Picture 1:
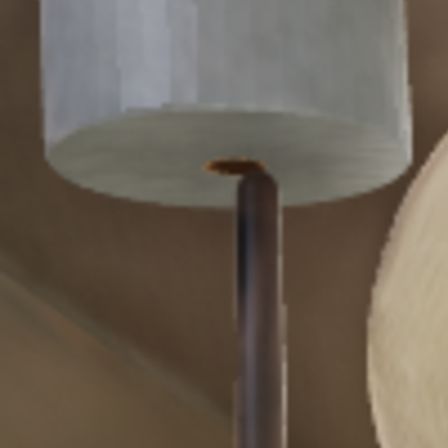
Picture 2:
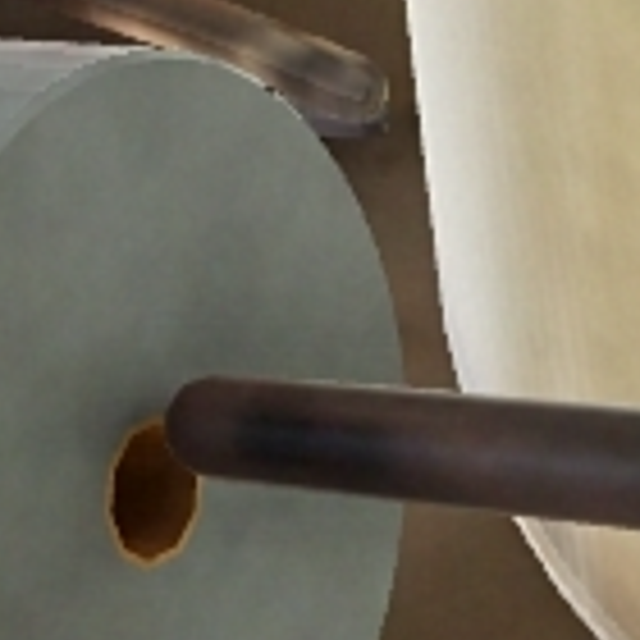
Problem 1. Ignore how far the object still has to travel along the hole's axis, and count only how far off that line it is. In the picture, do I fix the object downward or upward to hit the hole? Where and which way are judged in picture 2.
Fix it downward in the picture.
